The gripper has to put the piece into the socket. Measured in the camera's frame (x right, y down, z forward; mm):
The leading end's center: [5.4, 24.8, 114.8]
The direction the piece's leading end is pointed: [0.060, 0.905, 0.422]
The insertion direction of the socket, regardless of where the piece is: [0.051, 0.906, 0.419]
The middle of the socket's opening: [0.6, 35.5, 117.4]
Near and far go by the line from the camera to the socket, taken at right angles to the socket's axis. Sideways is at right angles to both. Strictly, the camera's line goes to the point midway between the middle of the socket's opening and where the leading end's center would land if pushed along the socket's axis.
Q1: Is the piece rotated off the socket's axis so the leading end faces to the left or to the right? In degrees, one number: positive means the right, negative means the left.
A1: 0

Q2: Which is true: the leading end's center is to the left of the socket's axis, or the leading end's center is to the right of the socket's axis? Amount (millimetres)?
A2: 5.4 mm right

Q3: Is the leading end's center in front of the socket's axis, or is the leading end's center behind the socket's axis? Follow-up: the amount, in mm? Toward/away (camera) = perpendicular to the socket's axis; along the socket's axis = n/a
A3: 2.0 mm behind
